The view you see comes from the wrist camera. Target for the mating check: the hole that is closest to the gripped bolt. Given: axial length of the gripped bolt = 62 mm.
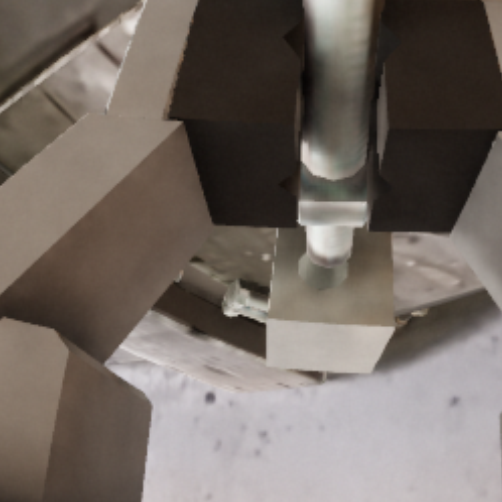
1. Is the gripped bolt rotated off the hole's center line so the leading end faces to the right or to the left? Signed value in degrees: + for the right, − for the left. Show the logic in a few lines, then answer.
Leading end at (328, 251)
30 mm back along its center line: (336, 109)
If it were straight, that would be at (354, 113)
The difference has a component of 18.6 px to the left
At about 9.65 px/mm, that's 18.6 / 9.65 = 1.9 mm
Its back end leans asin(1.9 / 30) = 4° that way, so its leading end points to the right
Final answer: 4

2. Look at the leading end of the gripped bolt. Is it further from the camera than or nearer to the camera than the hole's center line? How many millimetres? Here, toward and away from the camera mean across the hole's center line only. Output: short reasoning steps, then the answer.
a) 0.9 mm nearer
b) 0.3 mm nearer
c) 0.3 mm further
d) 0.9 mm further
Leading end at (328, 251), hole at (323, 267)
Gap along the axis ≈ 3.6 mm
Pushed straight in, it lands at (326, 263)
Its miss has a component of 5.3 px further from the camera
Scale that way ≈ 5.84 px/mm
Offset = 5.3 / 5.84 = 0.9 mm
Final answer: d
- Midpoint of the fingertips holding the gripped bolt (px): (338, 29)
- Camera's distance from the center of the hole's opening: 8.7 cm
